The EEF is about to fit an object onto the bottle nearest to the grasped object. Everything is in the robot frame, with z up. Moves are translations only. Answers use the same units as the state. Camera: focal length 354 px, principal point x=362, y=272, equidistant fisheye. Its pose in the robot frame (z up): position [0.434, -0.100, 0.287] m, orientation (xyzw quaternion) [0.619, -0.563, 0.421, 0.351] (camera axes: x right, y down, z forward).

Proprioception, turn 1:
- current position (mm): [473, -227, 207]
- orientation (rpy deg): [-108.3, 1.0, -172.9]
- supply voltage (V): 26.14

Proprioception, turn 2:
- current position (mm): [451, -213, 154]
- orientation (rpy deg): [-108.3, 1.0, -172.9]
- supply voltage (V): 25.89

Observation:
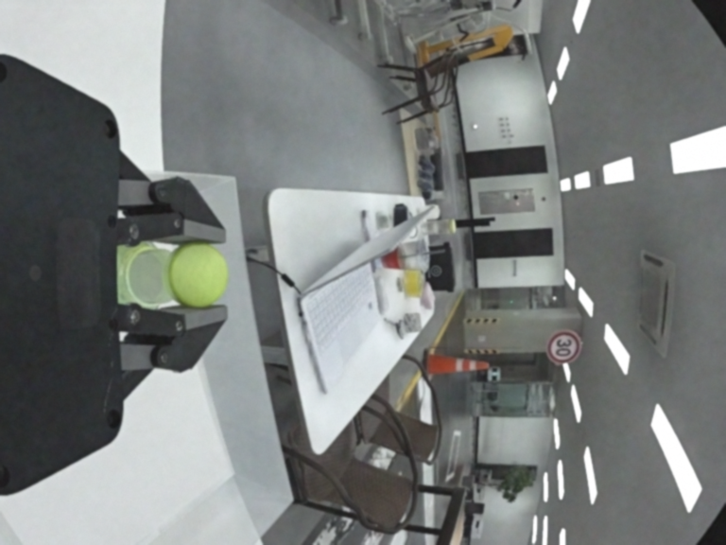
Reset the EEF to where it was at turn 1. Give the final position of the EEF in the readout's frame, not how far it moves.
[473, -227, 207]

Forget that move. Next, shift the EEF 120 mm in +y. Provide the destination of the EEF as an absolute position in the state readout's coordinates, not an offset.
[451, -93, 154]

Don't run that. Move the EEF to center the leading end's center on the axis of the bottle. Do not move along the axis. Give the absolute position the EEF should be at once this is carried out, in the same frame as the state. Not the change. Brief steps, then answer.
Now at [451, -213, 154]
Move by [-2, 12, 0]
x: 451 - 2 = 449
y: -213 + 12 = -201
z: 154 + 0 = 154
Answer: [449, -201, 154]
